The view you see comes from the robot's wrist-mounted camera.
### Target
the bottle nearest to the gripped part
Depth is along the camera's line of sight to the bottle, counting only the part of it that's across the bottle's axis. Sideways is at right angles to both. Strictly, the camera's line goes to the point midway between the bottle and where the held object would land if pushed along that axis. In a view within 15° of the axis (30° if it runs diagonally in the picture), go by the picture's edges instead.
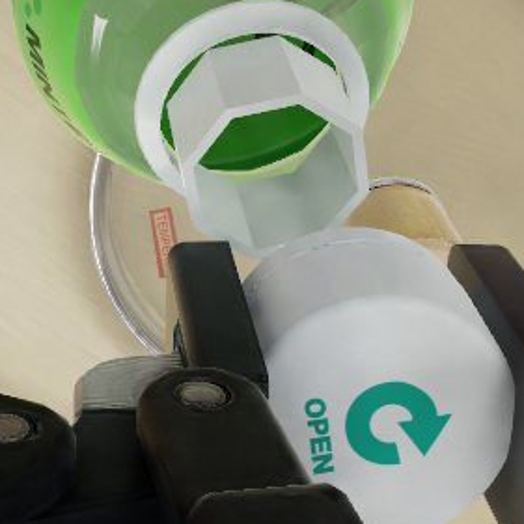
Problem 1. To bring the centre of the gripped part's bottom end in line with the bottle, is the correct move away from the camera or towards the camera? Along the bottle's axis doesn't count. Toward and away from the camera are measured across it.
towards

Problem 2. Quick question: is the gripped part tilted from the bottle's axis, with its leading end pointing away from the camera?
yes
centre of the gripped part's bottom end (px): [344, 342]
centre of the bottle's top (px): [277, 180]
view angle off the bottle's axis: 33°
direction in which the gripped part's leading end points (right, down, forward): [0.01, -0.32, 0.95]
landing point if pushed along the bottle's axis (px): [313, 254]
